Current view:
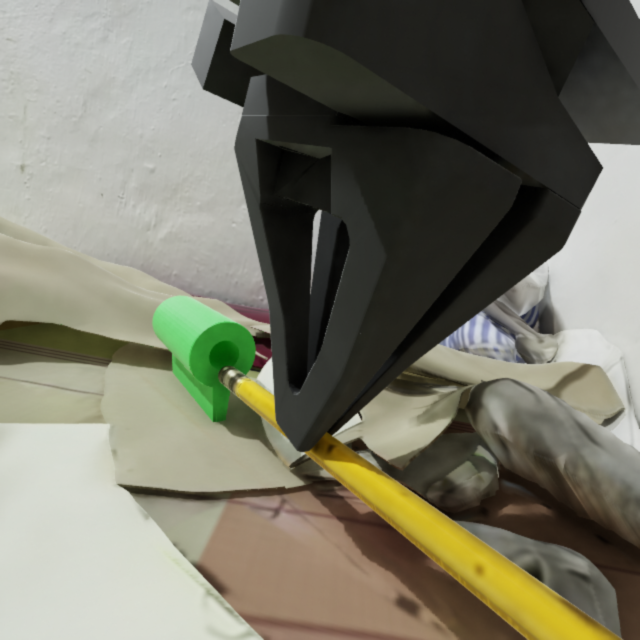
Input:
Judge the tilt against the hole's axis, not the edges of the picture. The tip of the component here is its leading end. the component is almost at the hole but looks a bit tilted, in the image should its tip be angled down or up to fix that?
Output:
its tip should be angled up.
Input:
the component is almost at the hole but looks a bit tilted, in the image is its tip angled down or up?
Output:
its tip is angled down.
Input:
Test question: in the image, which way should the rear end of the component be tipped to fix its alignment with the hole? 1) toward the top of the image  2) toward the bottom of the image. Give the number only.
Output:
2
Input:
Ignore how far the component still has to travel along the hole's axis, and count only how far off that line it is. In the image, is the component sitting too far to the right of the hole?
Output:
No
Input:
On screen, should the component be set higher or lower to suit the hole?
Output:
higher
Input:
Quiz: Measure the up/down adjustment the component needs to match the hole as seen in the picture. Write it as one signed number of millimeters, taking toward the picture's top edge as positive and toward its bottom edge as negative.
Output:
+7.0 mm
